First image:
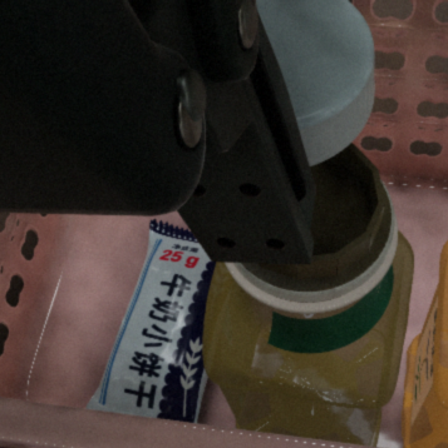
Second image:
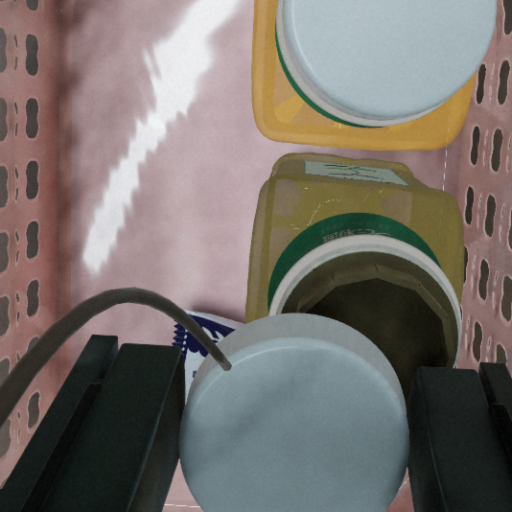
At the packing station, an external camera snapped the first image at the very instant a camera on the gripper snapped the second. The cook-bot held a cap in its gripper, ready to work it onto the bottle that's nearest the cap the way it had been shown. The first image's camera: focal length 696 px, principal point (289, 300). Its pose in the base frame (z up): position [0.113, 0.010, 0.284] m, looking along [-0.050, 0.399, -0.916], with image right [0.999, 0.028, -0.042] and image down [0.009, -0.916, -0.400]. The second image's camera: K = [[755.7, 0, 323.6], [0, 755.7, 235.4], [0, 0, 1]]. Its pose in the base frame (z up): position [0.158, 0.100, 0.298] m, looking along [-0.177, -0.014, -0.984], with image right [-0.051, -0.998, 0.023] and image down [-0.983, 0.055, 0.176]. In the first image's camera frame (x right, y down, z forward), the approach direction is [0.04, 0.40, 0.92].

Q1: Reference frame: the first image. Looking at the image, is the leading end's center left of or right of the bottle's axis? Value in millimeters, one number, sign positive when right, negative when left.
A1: -5

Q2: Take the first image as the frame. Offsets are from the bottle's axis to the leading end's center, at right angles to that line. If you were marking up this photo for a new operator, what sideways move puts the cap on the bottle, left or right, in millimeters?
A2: Right, 5 mm

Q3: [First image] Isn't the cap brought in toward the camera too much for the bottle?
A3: No

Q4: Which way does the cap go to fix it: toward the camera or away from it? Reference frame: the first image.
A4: Toward the camera, 15 mm.

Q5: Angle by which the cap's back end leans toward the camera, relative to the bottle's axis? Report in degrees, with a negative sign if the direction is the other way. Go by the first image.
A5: -1

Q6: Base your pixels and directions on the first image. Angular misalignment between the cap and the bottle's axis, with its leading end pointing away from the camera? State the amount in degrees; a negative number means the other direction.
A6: -1
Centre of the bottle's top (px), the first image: (307, 194)
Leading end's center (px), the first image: (278, 93)
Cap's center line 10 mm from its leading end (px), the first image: (274, 58)
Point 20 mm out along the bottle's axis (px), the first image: (305, 137)
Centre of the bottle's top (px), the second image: (371, 354)
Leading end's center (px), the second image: (296, 417)
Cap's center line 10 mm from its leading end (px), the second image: (294, 443)
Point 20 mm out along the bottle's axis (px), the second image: (381, 393)
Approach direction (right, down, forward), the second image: [-0.02, -0.18, 0.98]
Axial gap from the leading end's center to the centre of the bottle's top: 14 mm
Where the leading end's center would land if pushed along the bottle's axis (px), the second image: (297, 386)
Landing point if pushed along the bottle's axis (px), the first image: (282, 137)

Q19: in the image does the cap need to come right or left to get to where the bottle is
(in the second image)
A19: right
